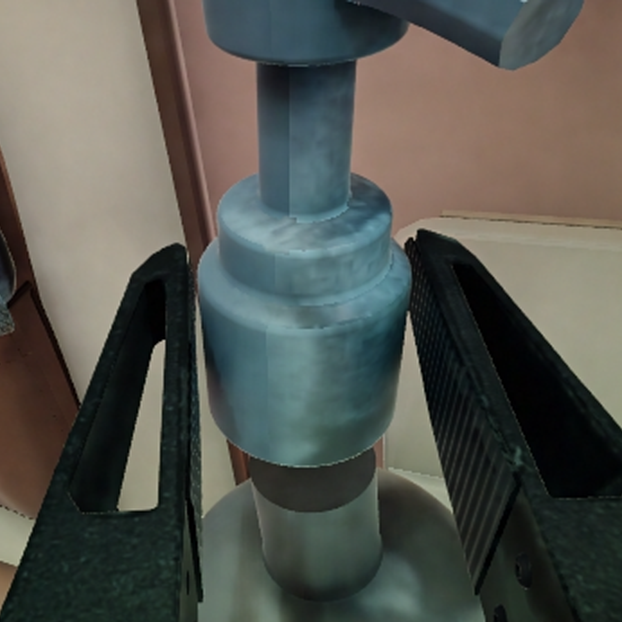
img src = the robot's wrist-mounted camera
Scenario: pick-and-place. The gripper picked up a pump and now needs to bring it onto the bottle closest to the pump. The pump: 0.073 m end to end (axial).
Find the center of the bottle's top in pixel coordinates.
[311, 461]
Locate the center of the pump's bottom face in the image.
[300, 398]
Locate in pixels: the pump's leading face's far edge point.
[294, 338]
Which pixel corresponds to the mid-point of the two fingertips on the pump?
[302, 270]
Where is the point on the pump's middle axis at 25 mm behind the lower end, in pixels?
[302, 269]
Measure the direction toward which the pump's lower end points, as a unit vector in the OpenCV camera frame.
[0.06, 0.78, 0.62]
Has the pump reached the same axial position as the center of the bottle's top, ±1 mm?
No
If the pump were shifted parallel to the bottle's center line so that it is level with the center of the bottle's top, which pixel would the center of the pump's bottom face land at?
[311, 492]
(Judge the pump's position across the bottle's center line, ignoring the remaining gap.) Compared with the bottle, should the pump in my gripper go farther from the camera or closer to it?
It should go farther from the camera.
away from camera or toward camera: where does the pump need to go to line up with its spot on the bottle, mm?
away from camera, 7 mm
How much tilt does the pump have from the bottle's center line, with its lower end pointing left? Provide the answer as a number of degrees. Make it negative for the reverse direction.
+5
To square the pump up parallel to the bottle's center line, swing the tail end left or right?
Left
